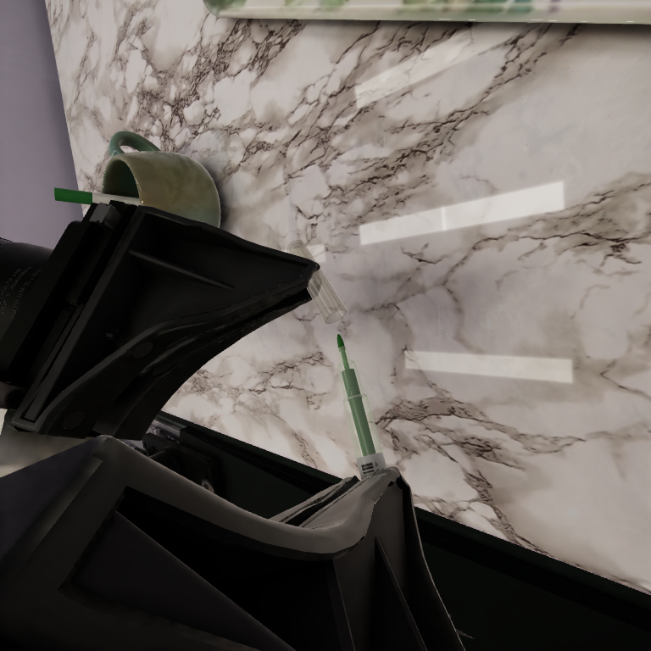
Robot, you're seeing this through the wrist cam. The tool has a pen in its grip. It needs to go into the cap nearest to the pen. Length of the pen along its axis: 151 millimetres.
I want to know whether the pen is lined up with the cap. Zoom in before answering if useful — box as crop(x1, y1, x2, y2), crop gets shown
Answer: crop(300, 290, 410, 400)
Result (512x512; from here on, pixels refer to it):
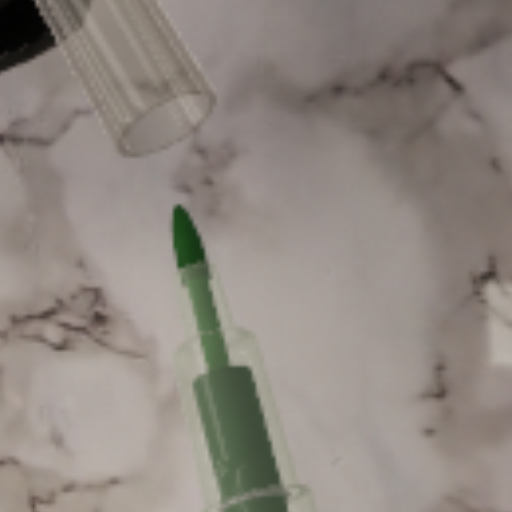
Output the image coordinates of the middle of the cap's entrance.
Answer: (167, 123)
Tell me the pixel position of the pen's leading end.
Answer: (177, 204)
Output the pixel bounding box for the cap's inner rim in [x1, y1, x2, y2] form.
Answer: [125, 94, 208, 151]
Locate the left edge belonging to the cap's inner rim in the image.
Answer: (126, 147)
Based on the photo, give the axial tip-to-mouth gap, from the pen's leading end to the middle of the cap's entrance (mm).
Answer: 8.0
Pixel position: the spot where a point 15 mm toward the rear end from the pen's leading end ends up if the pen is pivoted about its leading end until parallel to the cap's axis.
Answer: (261, 348)
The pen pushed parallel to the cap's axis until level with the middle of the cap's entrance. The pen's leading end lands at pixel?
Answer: (135, 132)
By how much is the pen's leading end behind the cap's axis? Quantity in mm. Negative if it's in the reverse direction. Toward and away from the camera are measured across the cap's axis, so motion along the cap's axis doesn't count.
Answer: -1.9
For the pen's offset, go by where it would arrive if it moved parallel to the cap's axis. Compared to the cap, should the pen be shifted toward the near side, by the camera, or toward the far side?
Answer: Toward the far side, 1.9 mm.
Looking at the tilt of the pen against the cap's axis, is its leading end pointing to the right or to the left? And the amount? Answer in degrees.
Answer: 15° right
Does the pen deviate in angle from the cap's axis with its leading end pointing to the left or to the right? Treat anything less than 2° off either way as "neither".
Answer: right
